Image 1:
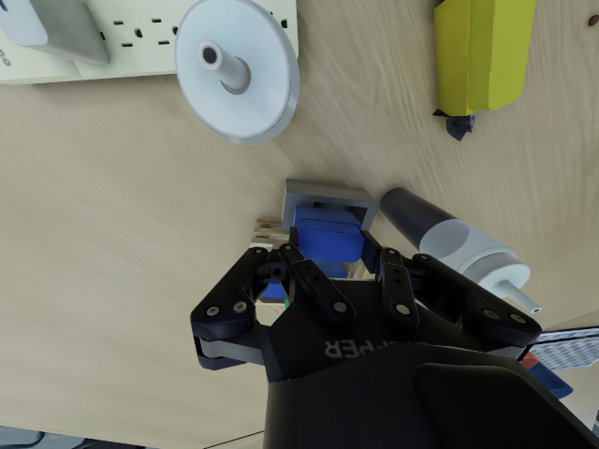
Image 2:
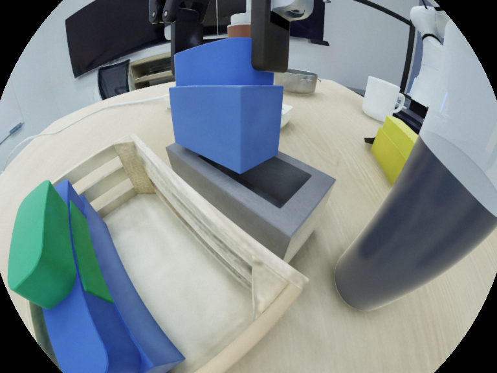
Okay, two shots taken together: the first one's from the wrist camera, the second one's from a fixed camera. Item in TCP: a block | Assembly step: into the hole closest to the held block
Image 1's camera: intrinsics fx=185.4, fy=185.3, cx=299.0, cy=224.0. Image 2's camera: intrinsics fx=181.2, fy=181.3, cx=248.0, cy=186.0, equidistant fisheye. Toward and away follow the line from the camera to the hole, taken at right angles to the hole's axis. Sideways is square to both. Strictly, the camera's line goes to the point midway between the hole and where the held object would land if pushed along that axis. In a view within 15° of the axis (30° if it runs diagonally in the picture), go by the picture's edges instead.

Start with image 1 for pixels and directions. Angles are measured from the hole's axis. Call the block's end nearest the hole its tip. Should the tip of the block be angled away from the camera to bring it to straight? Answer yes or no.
no
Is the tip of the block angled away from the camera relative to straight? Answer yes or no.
yes
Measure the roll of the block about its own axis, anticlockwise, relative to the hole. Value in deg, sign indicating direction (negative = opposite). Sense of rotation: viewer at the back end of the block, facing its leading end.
1
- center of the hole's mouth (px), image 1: (338, 217)
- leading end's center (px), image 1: (321, 221)
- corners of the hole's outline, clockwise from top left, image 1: (314, 201), (368, 207), (359, 231), (309, 226)
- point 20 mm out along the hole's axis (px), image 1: (342, 225)
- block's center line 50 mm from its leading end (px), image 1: (328, 242)
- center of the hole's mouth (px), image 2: (251, 164)
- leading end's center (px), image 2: (220, 146)
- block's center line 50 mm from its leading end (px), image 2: (218, 62)
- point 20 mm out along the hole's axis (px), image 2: (251, 133)
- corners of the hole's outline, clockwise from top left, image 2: (197, 156), (233, 137), (312, 175), (279, 209)
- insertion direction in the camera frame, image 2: [0.01, 0.73, 0.69]
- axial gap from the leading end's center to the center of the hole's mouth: 6.1 mm
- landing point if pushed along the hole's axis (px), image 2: (221, 154)
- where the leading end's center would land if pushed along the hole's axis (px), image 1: (320, 219)
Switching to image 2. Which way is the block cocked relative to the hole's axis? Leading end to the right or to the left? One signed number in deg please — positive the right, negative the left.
-2
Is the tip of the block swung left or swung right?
It's swung left.
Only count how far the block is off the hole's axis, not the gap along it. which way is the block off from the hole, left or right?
left
